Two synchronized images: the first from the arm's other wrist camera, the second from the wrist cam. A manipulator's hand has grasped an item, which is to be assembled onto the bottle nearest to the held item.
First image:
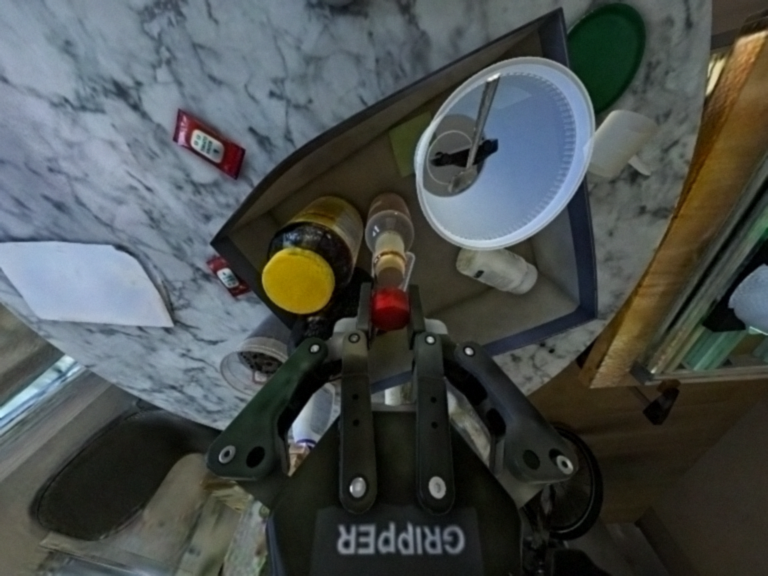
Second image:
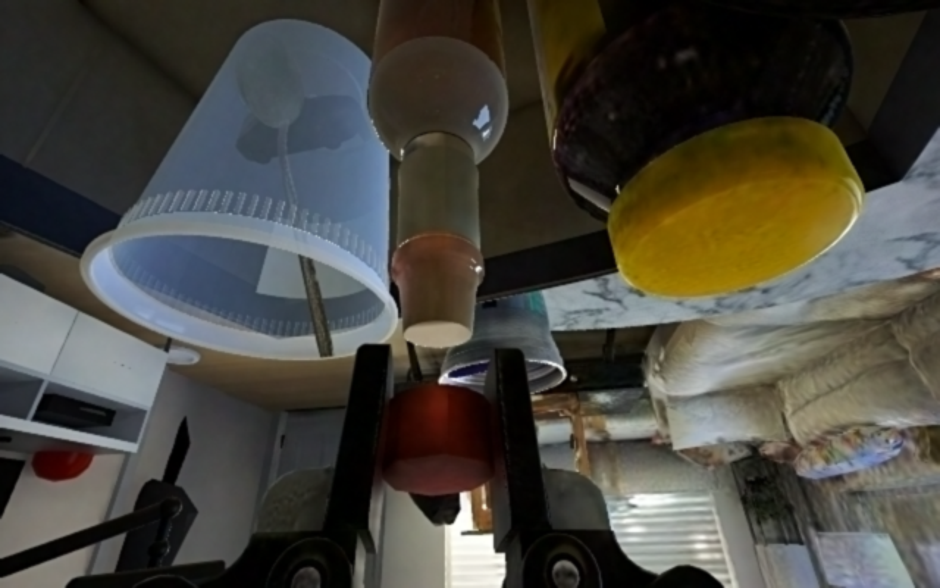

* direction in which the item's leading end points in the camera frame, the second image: [-0.04, -0.74, 0.67]

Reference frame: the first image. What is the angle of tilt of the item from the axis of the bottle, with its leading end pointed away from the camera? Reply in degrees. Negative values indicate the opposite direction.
-13

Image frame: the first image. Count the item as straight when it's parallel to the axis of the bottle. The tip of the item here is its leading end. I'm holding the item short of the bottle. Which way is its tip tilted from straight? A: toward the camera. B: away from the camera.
A
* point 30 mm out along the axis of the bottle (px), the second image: (436, 456)
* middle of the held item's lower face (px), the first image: (390, 301)
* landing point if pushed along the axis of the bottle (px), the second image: (439, 327)
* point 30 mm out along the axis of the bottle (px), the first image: (391, 303)
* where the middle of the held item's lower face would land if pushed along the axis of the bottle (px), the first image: (389, 284)
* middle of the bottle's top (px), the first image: (390, 278)
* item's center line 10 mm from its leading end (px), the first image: (390, 313)
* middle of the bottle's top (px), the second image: (437, 335)
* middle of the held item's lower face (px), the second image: (438, 411)

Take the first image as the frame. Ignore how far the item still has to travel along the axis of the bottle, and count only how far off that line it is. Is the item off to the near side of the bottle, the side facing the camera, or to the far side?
far
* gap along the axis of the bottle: 0.021 m

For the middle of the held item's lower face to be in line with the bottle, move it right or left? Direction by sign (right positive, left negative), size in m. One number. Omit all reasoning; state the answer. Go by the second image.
0.000
